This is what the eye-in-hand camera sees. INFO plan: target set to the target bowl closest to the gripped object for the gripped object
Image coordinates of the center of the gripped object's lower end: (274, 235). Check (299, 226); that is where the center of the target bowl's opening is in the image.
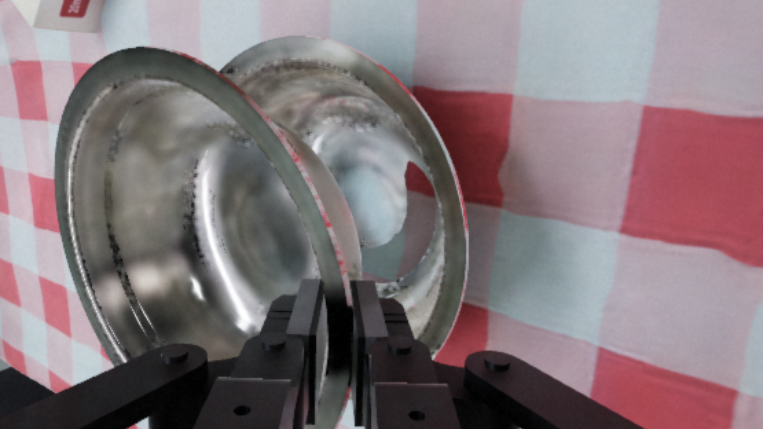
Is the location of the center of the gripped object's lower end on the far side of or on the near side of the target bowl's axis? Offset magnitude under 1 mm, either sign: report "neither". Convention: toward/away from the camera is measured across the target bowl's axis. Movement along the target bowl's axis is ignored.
far side
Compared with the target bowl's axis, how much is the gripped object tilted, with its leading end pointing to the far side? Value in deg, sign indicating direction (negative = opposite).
-2
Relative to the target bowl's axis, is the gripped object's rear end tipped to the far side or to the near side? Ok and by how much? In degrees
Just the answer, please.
2 deg to the far side
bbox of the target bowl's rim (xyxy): [192, 55, 446, 381]
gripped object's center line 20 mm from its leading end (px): (233, 252)
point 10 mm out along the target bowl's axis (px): (280, 232)
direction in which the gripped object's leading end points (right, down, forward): [0.59, -0.28, 0.75]
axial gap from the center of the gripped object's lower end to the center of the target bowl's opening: 7.6 mm
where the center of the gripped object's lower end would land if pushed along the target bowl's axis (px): (289, 230)
